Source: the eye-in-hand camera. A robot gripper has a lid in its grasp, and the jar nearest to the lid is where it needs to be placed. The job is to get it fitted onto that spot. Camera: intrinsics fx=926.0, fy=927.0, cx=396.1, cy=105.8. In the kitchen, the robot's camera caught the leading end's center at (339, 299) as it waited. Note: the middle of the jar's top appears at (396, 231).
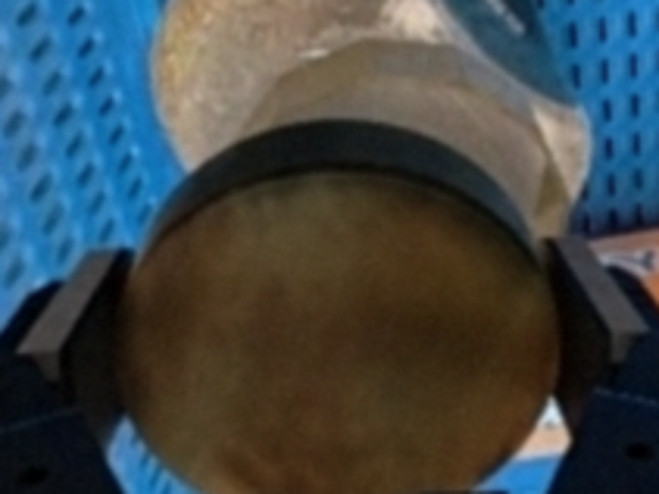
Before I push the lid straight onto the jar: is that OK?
No. Swing the lid's back end 4.9° away from the camera, pivoting on its leading end. Shift the lid 10 mm right and 7 mm towards the camera. Then guide it straight on.
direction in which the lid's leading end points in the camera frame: [-0.06, -0.39, 0.92]

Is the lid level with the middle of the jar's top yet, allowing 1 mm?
no
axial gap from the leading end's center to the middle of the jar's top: 8 mm
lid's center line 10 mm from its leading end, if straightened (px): (341, 341)
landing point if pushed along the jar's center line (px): (338, 270)
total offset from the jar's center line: 12 mm
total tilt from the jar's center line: 4.9°
